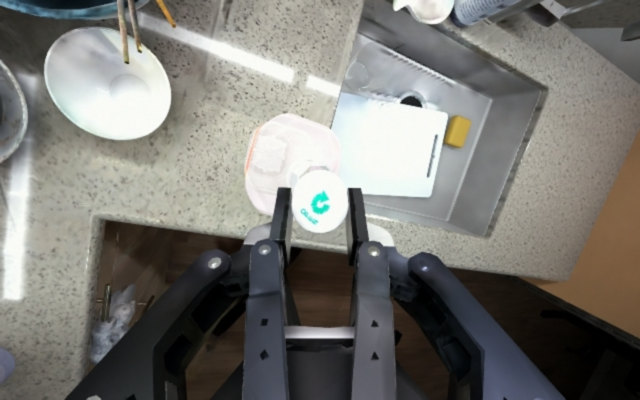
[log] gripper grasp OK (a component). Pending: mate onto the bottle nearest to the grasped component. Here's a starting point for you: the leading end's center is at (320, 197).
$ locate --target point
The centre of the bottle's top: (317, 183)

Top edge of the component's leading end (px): (320, 169)
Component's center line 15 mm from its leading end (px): (320, 203)
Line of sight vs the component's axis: 12.9 degrees
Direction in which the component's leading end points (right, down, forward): [-0.01, -0.24, 0.97]
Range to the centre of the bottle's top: 15.4 cm
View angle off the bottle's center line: 19.5 degrees
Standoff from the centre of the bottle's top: 8 mm
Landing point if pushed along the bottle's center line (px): (316, 194)

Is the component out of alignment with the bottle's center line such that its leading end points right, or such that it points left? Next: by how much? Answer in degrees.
16.6 degrees right

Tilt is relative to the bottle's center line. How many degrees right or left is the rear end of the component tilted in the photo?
16.6° left.

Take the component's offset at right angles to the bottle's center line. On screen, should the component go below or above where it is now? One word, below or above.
above

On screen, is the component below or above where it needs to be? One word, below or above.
below
